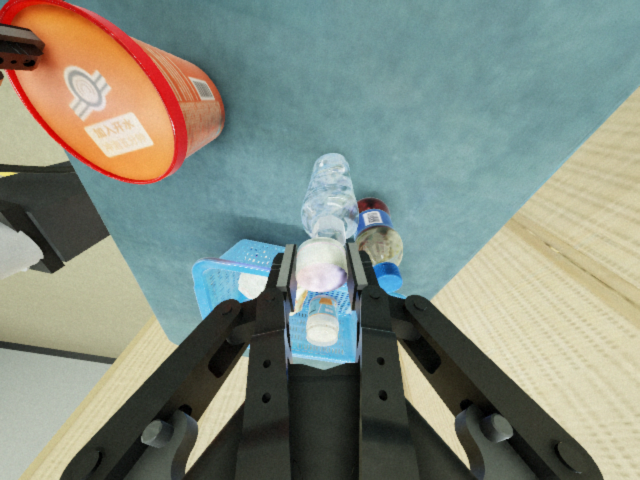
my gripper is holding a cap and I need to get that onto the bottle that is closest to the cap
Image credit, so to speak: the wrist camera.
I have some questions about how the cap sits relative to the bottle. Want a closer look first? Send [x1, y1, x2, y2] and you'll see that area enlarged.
[250, 190, 380, 320]
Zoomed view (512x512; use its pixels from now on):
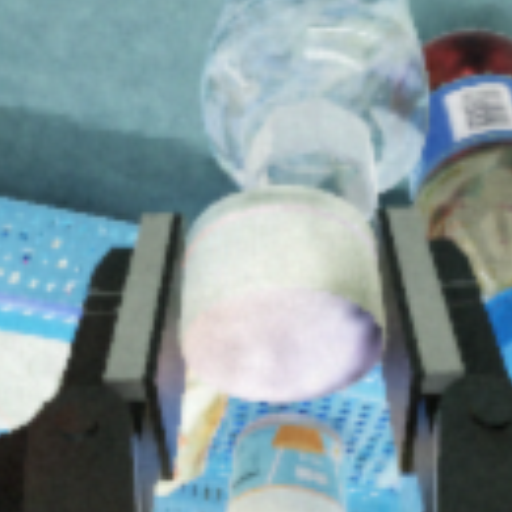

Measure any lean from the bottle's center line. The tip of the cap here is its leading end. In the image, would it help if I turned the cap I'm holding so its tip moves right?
Yes

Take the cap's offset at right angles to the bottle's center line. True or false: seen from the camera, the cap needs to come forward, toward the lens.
False

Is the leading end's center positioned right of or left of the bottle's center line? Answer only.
left

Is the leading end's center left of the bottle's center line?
yes

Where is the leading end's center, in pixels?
[280, 252]

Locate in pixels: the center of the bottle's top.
[311, 199]

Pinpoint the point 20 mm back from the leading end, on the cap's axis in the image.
[283, 352]

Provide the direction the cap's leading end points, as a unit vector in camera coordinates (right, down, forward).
[-0.02, -0.70, 0.71]

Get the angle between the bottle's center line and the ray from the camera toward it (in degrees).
37°

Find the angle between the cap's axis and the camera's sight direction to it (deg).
49°

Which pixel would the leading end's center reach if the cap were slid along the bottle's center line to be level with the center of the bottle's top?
[286, 174]
